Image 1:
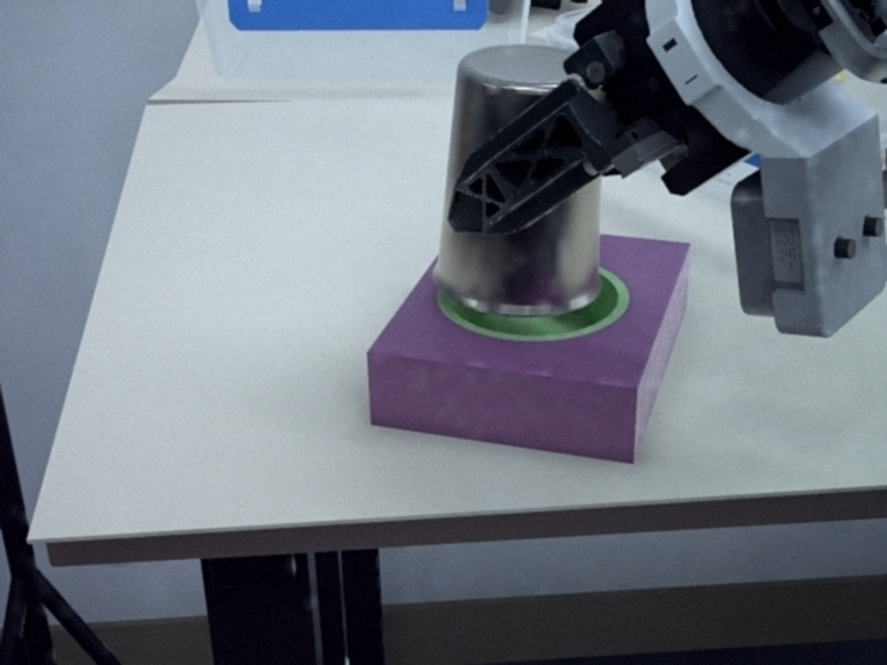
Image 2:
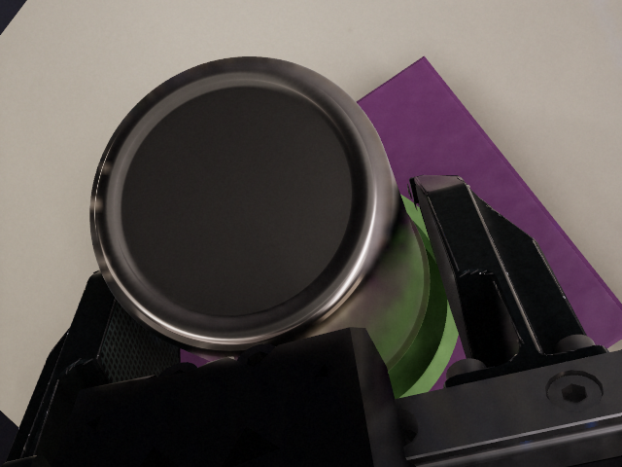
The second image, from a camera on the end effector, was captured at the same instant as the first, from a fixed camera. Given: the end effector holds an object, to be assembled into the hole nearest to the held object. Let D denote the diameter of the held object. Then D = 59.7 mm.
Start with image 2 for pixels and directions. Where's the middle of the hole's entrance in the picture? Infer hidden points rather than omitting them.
[329, 300]

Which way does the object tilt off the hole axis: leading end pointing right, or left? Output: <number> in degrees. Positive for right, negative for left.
-3

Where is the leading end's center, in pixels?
[311, 280]

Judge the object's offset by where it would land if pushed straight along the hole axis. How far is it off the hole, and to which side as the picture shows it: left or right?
3.5 mm to the left

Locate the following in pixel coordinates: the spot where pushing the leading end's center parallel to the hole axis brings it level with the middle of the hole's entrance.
[316, 284]

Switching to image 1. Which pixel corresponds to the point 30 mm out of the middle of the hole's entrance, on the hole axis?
[533, 217]

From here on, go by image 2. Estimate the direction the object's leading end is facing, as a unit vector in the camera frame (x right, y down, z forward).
[0.16, 0.23, 0.96]

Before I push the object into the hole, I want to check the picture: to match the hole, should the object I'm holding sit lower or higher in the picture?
lower

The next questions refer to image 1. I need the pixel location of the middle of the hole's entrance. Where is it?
[532, 295]

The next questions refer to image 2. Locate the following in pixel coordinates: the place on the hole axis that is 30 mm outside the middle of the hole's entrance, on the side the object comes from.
[304, 277]

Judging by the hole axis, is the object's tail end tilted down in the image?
yes

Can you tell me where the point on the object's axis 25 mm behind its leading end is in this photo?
[294, 261]

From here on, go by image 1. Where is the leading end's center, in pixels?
[517, 279]

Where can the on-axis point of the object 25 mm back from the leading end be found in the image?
[521, 213]

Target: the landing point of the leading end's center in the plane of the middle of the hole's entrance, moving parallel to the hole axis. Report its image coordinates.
[517, 294]

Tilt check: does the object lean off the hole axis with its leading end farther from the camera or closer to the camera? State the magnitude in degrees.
1° closer

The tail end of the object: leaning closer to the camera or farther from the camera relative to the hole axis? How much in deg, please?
1° farther
